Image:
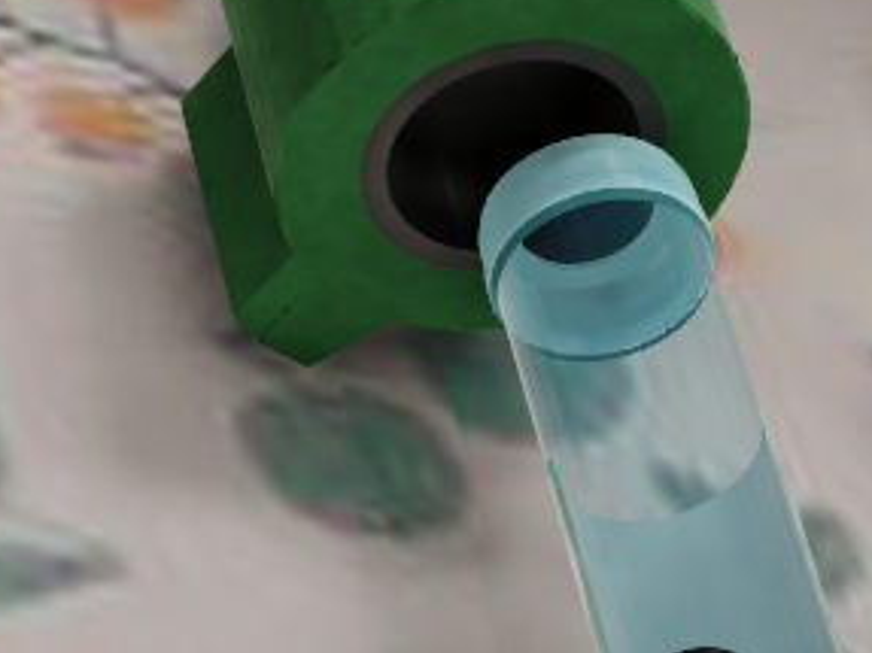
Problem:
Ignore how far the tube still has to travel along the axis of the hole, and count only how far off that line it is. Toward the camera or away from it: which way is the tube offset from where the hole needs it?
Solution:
Away
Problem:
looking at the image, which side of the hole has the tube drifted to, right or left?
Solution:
right
